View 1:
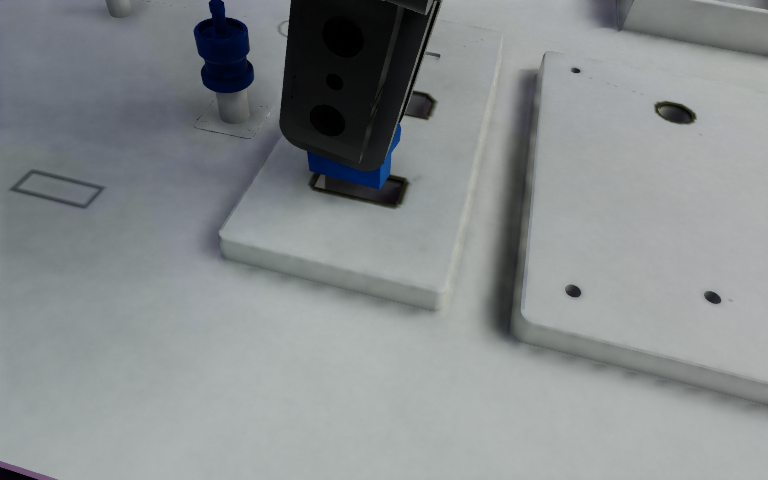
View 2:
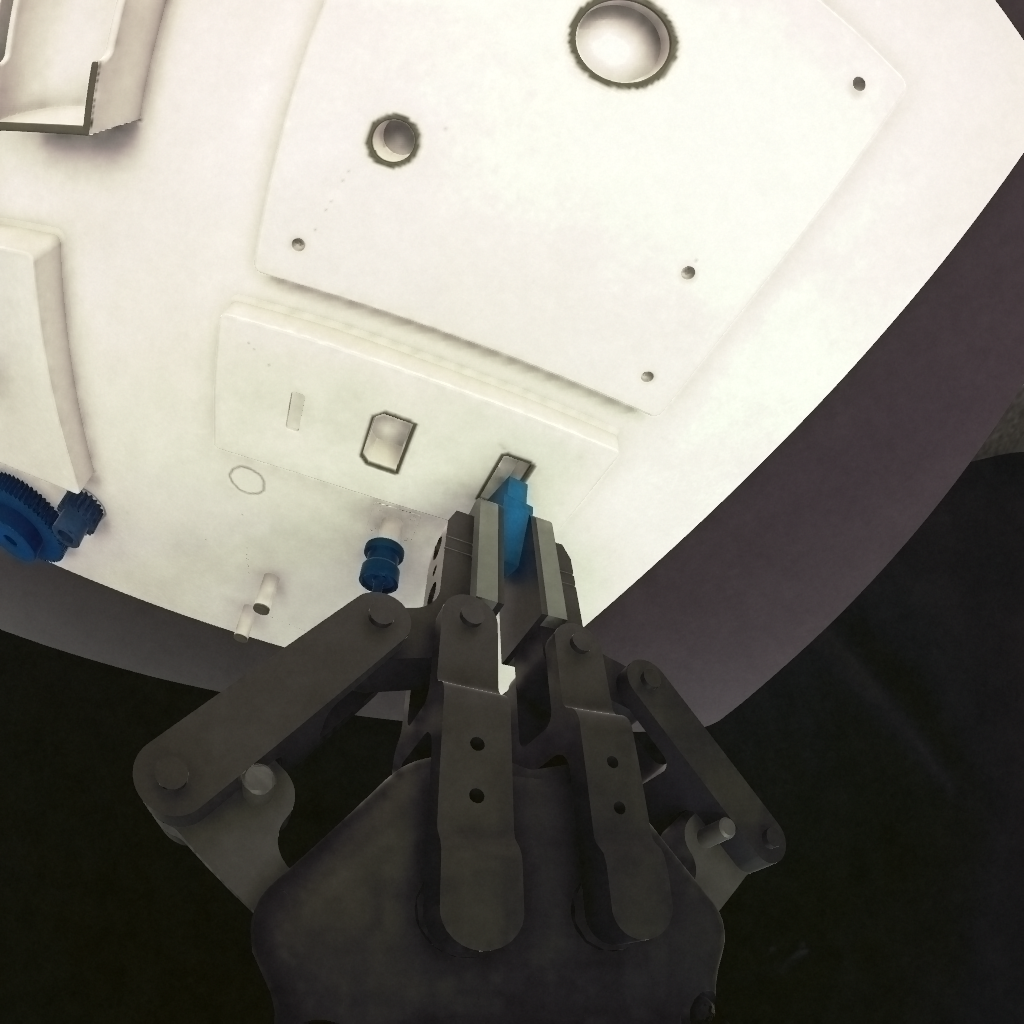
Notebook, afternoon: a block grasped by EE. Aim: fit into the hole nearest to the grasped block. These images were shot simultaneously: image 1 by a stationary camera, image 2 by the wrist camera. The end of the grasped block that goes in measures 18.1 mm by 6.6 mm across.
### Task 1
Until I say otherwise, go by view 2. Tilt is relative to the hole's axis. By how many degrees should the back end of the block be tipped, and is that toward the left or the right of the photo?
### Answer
3°, toward the right.

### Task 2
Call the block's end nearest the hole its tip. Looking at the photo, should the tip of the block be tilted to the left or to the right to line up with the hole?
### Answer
To the left.

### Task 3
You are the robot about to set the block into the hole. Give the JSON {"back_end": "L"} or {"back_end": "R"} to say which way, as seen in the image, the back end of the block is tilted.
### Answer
{"back_end": "L"}

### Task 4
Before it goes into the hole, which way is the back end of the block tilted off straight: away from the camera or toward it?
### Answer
The back end is tilted 3° away from the camera.

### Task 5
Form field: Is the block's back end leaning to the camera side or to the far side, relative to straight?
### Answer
The back end leans 3° to the far side.

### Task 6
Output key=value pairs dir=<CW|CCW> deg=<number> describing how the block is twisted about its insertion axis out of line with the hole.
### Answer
dir=CW deg=7

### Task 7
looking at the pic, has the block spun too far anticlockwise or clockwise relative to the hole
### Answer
clockwise

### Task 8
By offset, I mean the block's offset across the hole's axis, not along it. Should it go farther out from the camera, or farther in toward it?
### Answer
Farther in toward the camera, 2.2 mm.
